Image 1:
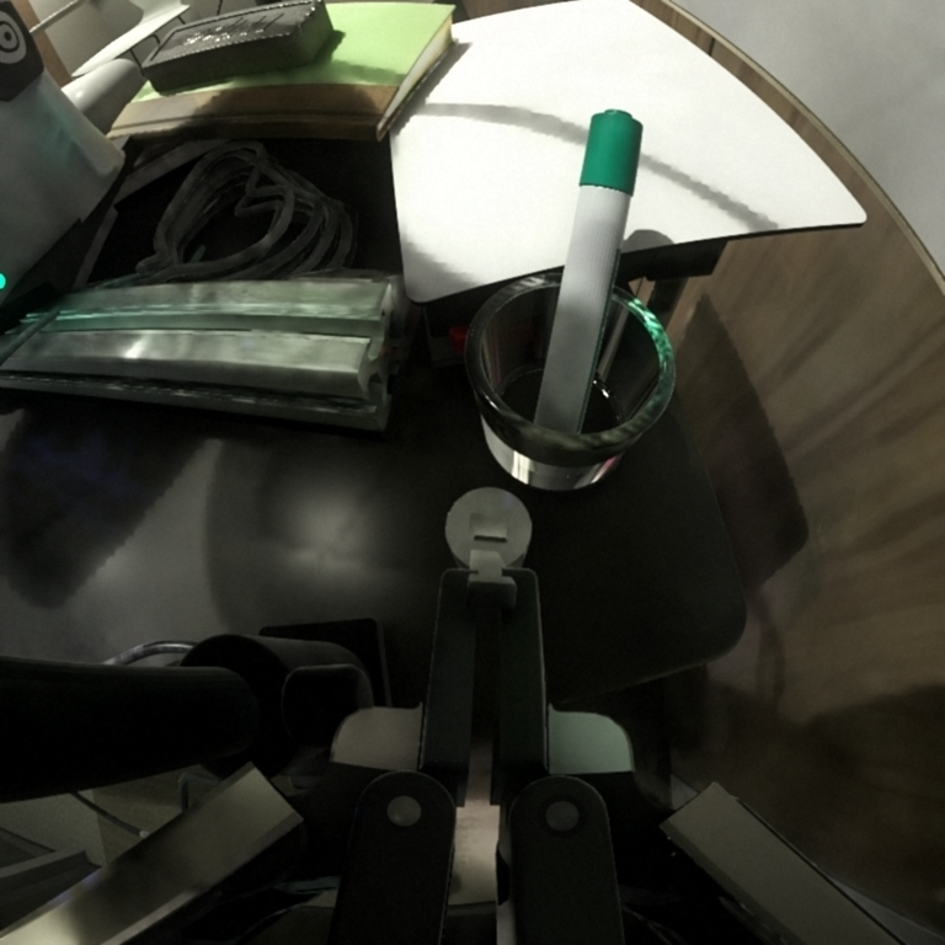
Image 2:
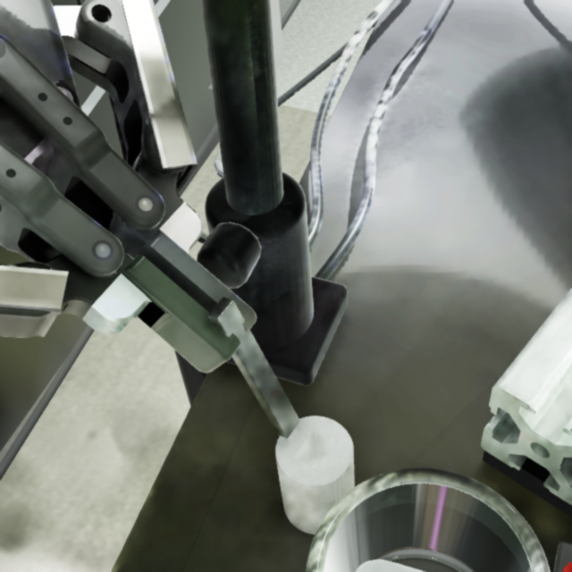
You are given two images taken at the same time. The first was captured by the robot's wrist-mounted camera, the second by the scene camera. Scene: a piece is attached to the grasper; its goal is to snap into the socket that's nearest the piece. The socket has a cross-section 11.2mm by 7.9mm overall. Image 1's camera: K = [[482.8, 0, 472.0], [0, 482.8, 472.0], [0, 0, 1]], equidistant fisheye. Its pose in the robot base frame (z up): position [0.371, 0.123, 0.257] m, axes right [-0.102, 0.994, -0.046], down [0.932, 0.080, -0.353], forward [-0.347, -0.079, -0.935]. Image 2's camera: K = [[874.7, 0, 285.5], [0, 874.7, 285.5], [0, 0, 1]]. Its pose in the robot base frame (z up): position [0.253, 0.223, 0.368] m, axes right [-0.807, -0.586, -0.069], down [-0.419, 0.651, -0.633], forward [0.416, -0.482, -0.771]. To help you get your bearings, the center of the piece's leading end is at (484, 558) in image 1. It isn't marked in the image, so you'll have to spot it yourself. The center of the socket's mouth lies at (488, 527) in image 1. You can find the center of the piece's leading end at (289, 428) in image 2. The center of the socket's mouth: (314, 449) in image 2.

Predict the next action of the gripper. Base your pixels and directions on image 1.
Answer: Swing the piece's back end 2° left and 16° up in the image, pivoting on its lower end. Shift the piece 9 mm up in the image. Then slide it straight in.
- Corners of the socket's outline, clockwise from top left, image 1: (470, 512), (509, 516), (506, 543), (467, 539)
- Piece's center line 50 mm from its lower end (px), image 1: (490, 587)
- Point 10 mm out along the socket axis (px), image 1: (487, 518)
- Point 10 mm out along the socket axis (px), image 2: (312, 433)
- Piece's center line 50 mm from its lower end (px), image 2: (230, 325)
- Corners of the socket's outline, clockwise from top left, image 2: (314, 430), (334, 442), (314, 469), (293, 456)
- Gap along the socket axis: 4 mm
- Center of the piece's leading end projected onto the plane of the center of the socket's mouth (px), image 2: (290, 434)
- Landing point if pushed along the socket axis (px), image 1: (484, 560)
